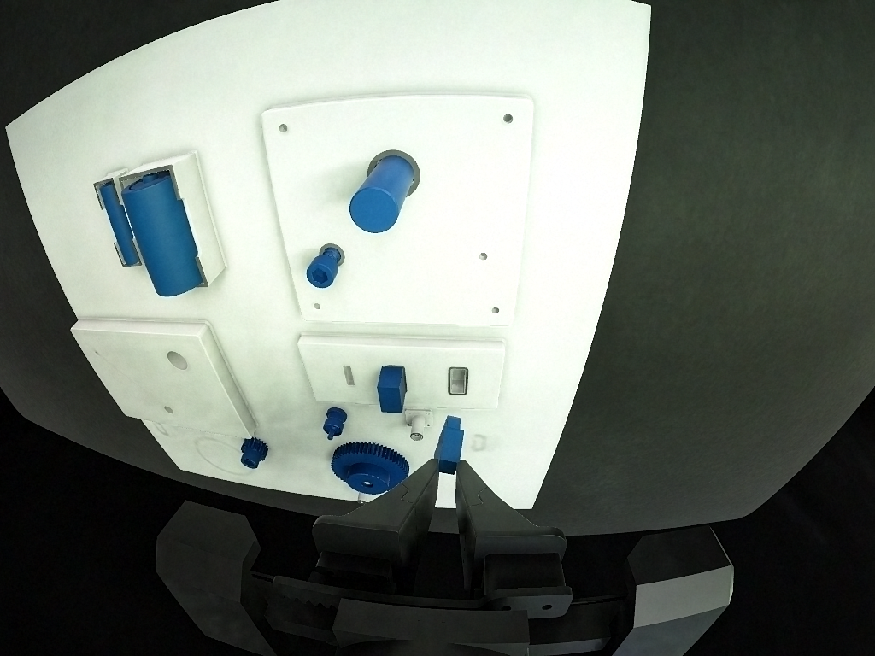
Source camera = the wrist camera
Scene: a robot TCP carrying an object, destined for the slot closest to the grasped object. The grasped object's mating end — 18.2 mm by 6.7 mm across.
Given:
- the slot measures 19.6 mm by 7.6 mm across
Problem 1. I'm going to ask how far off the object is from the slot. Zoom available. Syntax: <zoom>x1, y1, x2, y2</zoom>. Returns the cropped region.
<zoom>410, 360, 560, 510</zoom>
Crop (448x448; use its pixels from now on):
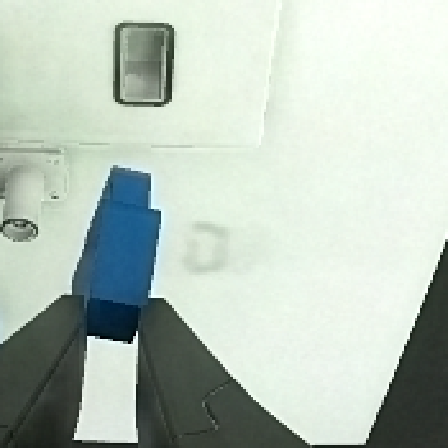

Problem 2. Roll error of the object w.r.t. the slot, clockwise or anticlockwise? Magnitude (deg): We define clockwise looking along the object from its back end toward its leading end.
clockwise, 14 degrees

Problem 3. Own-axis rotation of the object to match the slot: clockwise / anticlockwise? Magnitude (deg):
anticlockwise, 14 degrees

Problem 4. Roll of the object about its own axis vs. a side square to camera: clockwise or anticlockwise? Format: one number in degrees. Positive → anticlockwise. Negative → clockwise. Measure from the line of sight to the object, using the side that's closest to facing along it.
-13

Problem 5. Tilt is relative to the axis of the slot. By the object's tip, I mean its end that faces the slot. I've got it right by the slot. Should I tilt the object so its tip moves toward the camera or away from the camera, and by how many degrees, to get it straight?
Tip toward the camera, 8°

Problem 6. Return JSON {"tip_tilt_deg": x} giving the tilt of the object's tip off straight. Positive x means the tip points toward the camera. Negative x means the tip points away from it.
{"tip_tilt_deg": -8}
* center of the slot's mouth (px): x=143, y=65
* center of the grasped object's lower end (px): x=117, y=205
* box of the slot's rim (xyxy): [123, 29, 165, 100]
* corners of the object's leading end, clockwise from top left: x=112, y=165, x=151, y=173, x=122, y=243, x=85, y=235
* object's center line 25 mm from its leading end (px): x=111, y=317
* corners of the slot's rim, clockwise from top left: x=124, y=29, x=165, y=30, x=161, y=100, x=123, y=99
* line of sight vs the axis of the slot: 46 degrees
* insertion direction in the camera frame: [0.06, -0.62, 0.78]
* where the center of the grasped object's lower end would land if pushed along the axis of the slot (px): x=124, y=66
